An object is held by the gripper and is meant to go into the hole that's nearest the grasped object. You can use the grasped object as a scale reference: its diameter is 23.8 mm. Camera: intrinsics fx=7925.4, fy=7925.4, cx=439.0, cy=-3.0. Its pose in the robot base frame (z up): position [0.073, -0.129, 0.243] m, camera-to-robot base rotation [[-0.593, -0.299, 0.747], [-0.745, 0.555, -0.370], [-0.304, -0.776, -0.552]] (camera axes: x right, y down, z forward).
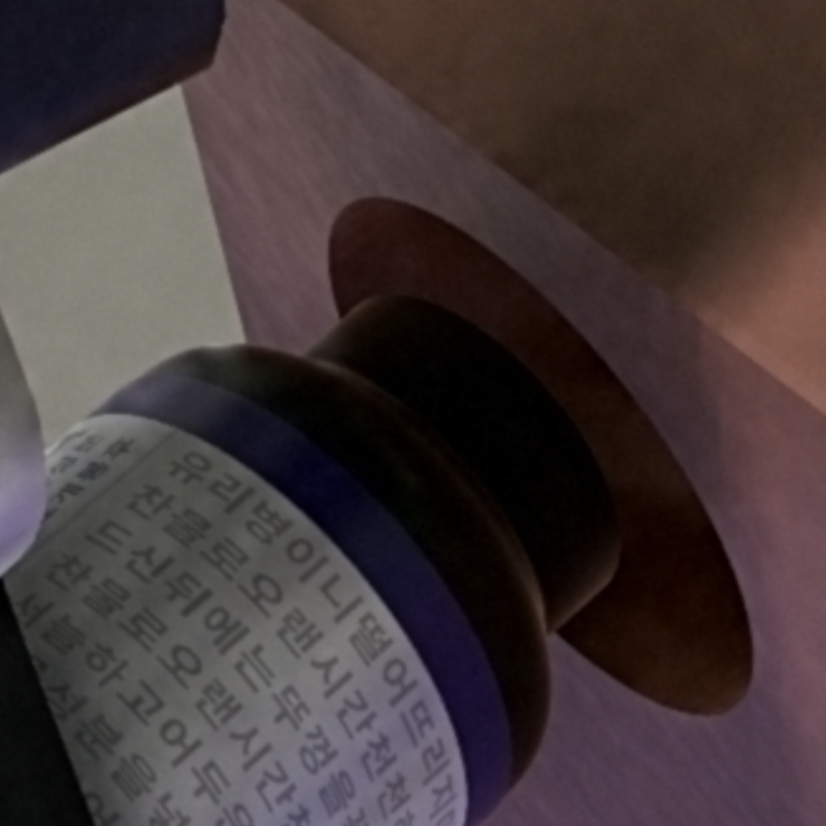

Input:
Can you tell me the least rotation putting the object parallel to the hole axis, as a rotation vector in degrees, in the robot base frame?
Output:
[-2, 0, -8]
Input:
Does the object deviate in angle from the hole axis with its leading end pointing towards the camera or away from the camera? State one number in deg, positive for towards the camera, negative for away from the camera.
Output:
-8
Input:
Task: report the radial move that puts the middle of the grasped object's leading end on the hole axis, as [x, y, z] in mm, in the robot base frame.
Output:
[0.1, 0.0, -2.6]
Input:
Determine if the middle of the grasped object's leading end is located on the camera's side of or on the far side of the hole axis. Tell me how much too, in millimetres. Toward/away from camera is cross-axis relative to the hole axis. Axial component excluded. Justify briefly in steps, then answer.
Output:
Leading end at (479, 446), hole at (537, 458)
Gap along the axis ≈ 2.4 mm
Pushed straight in, it lands at (520, 414)
Its miss has a component of 13.7 px towards the camera
Scale that way ≈ 8.05 px/mm
Offset = 13.7 / 8.05 = 1.7 mm
Answer: Camera's side, 1.7 mm
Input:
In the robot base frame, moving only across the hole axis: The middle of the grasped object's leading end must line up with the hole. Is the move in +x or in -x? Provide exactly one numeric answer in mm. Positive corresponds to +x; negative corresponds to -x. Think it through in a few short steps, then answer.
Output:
Move down in the image ≈ 1.9 mm, along [-0.64, 0.00, -0.77]
Move away from the camera ≈ 1.7 mm, along [0.77, 0.00, -0.64]
x: 1.9 × -0.64 + 1.7 × 0.77 = 0.1 mm
Answer: 0.1
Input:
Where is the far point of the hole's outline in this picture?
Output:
(453, 522)
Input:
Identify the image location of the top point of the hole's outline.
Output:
(343, 207)
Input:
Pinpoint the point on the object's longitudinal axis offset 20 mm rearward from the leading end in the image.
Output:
(160, 728)
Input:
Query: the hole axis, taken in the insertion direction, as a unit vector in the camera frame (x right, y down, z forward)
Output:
[0.75, -0.56, 0.37]
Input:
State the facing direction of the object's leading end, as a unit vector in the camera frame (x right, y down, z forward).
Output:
[0.67, -0.56, 0.49]
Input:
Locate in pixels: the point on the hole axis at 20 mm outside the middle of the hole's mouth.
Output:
(186, 731)
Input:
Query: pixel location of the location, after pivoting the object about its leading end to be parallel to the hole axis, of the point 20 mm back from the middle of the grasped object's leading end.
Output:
(125, 721)
